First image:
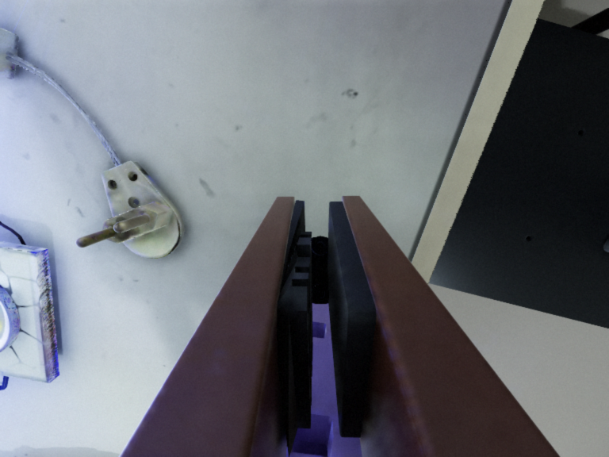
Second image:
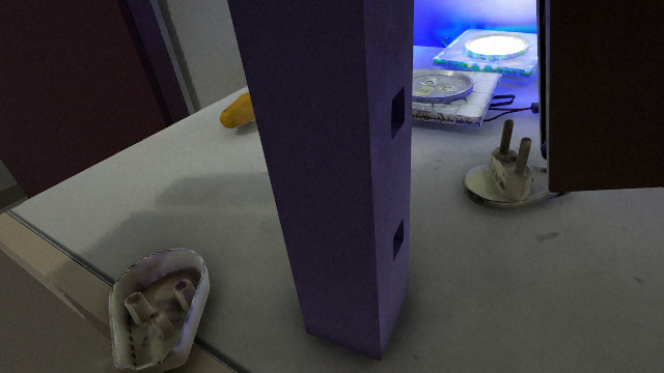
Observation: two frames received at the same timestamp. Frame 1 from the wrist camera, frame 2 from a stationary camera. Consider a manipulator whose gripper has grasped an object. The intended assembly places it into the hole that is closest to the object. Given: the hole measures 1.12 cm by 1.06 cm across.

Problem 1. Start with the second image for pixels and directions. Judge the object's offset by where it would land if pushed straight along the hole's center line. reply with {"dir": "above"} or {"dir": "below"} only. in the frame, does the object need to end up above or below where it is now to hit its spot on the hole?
{"dir": "above"}

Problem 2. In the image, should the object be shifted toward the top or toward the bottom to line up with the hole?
Toward the top

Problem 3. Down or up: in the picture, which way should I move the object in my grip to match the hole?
up

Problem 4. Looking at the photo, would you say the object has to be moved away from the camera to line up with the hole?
No

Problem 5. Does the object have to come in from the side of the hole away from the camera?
Yes

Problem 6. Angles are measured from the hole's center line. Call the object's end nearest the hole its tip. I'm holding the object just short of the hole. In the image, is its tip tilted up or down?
Up

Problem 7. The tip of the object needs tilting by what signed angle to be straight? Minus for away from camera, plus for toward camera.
-19°

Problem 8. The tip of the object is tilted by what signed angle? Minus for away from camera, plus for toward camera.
+19°

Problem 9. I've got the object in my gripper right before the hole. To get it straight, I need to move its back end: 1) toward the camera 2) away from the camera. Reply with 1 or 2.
1
